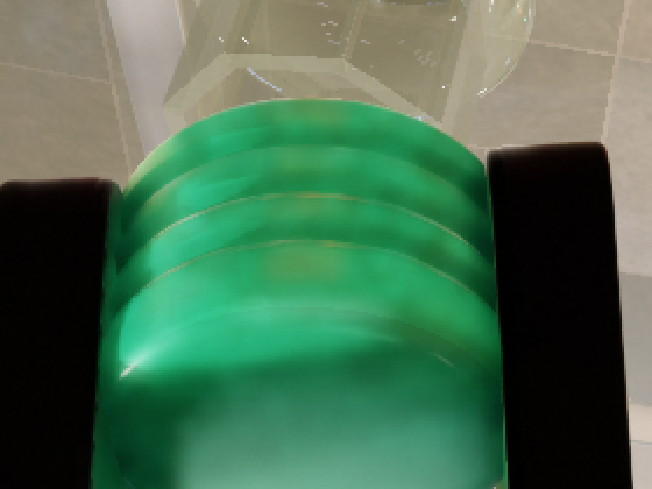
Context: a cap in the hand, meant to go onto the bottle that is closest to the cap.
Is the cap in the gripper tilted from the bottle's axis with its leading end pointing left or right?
Left
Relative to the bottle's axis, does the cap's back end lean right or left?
Right
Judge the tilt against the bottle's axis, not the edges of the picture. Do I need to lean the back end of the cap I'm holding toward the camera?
No.
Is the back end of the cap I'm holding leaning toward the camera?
Yes.
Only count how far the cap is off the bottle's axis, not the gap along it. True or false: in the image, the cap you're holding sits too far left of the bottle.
False
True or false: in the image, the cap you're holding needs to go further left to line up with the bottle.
True
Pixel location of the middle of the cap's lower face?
(317, 234)
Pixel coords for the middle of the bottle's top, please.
(309, 154)
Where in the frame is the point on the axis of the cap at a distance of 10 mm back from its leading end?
(312, 355)
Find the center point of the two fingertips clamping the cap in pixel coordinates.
(312, 240)
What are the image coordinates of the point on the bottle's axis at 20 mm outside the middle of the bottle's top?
(234, 405)
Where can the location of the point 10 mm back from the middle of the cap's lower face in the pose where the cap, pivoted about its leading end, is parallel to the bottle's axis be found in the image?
(280, 361)
